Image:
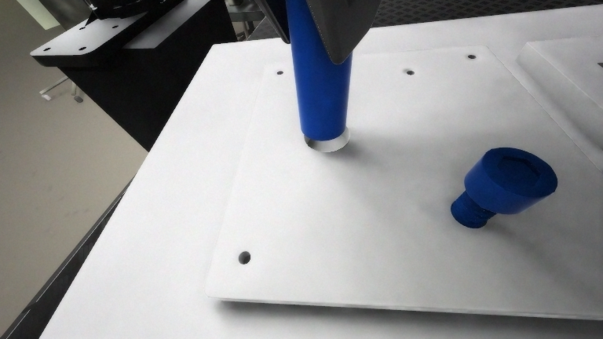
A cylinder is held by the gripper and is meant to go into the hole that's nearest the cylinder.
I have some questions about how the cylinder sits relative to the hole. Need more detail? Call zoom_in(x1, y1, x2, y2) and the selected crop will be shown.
zoom_in(230, 30, 410, 210)
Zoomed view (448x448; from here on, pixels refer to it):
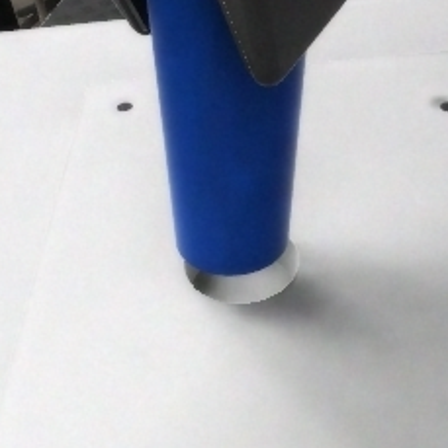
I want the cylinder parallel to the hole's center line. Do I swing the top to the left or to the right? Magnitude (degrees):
2 degrees left
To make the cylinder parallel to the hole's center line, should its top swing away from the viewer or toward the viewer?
toward
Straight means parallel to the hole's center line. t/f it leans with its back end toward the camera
false
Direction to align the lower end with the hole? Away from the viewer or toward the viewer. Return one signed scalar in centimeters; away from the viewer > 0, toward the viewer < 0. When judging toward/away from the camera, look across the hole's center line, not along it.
0.15
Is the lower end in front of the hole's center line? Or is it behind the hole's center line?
in front
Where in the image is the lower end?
[231, 239]
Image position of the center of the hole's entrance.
[240, 259]
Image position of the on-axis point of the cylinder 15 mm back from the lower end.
[230, 142]
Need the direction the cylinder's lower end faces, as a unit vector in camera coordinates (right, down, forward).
[0.09, 0.61, 0.78]
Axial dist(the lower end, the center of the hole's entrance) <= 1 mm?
no
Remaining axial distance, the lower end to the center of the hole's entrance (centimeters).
0.58 cm
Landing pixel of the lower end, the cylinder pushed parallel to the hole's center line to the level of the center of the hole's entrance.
[232, 267]
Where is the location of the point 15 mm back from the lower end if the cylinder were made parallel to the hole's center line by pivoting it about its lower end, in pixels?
[226, 146]
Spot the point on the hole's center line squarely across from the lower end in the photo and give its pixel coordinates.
[240, 231]
